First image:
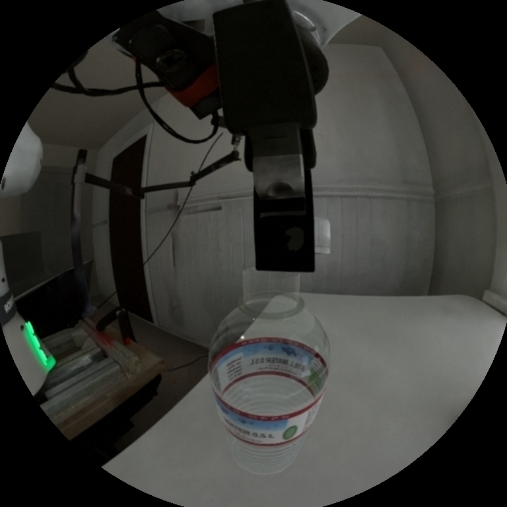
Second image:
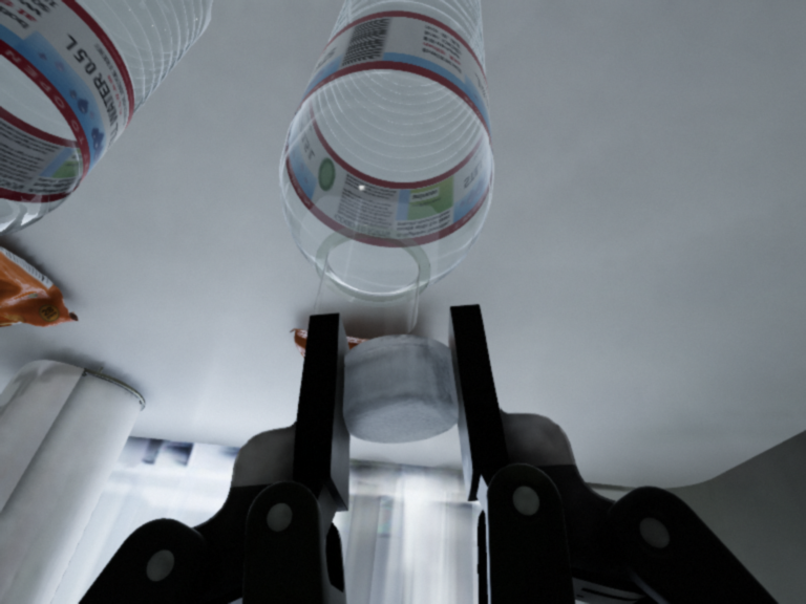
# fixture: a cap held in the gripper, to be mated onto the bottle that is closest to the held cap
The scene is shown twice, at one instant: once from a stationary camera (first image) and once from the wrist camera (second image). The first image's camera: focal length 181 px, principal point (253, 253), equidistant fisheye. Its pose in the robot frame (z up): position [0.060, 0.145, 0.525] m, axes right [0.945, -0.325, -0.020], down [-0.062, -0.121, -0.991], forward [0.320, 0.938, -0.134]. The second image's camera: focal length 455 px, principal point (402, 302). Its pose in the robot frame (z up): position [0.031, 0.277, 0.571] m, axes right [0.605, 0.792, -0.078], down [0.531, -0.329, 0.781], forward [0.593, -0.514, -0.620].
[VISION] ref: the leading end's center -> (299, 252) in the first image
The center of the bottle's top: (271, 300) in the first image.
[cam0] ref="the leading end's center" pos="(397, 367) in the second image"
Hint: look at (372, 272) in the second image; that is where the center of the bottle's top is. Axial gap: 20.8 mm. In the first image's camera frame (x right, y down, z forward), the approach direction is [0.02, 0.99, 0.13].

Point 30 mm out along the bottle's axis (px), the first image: (271, 232)
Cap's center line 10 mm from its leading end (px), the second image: (400, 404)
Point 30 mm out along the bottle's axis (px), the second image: (356, 375)
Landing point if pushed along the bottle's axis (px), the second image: (404, 301)
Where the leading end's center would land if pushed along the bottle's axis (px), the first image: (297, 296)

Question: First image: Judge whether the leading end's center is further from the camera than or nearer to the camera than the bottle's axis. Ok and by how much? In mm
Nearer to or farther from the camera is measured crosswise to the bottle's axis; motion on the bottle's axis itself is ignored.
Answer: 6 mm further

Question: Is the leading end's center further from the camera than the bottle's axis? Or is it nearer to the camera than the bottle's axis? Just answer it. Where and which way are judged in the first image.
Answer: Further

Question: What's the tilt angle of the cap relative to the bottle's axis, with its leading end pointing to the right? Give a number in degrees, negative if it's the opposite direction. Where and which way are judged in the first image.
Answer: -1

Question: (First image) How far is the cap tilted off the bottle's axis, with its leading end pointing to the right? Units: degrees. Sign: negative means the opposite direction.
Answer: -1

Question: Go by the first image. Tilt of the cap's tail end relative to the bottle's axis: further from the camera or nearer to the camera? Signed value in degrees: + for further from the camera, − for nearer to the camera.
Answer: +8

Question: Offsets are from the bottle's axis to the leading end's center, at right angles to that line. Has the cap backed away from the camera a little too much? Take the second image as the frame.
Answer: Yes

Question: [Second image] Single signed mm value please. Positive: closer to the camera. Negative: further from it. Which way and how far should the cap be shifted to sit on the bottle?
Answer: 10
